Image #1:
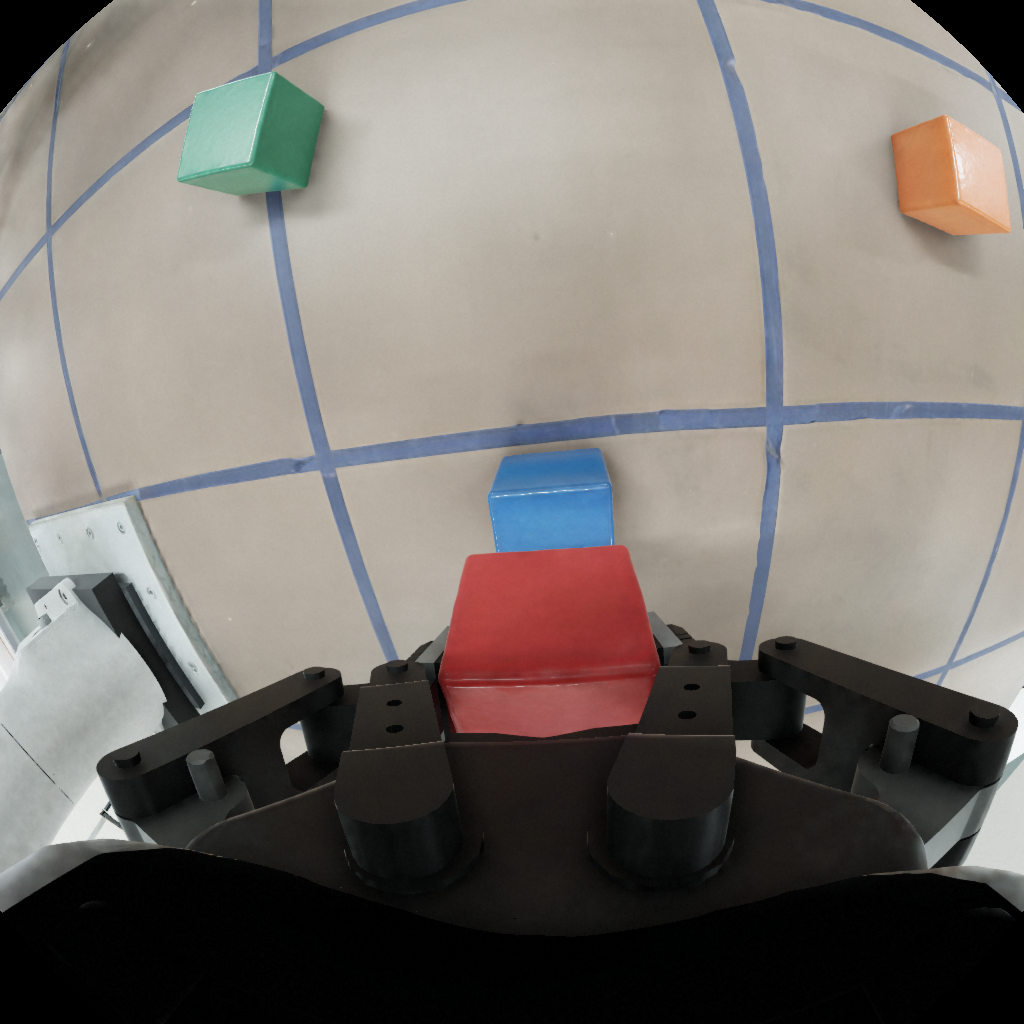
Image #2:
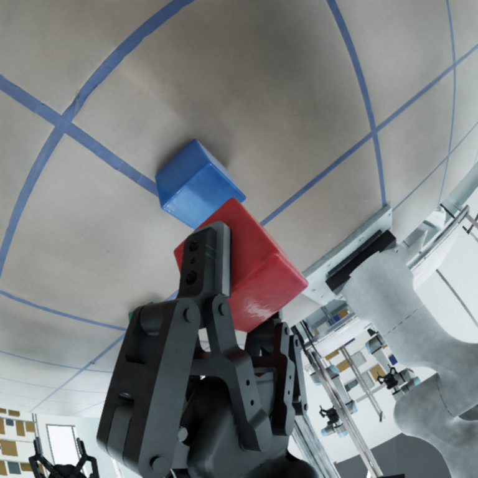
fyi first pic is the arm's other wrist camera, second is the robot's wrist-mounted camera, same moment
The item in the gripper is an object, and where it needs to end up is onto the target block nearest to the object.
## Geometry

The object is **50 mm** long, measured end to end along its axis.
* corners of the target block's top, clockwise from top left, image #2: (160, 209), (210, 162), (247, 199), (203, 236)
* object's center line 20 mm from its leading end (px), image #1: (551, 652)

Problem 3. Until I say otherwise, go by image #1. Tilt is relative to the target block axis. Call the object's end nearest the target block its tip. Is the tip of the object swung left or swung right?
It's swung left.

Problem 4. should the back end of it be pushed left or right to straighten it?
left

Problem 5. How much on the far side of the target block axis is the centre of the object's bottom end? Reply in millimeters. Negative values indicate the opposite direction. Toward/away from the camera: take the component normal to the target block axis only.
0
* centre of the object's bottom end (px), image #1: (550, 607)
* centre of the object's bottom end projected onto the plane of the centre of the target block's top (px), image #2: (206, 203)
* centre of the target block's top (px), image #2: (206, 203)
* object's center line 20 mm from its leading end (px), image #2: (237, 263)
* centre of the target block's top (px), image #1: (554, 546)

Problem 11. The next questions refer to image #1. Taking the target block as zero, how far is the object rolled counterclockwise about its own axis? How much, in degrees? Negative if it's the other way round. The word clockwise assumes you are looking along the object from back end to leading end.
-2

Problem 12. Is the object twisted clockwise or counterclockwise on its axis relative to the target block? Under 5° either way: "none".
none
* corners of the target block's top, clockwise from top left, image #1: (485, 496), (611, 485), (615, 591), (503, 598)
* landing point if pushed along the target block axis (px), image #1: (553, 546)
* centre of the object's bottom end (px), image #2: (224, 241)
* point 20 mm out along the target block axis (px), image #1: (553, 573)

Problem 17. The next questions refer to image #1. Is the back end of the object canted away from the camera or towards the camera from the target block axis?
away
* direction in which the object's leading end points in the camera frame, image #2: [-0.41, -0.61, 0.67]

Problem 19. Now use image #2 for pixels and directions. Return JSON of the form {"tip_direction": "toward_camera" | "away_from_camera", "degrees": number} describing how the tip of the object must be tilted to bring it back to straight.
{"tip_direction": "toward_camera", "degrees": 4}

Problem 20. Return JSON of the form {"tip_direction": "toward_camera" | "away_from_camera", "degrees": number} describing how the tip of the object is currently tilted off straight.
{"tip_direction": "away_from_camera", "degrees": 4}
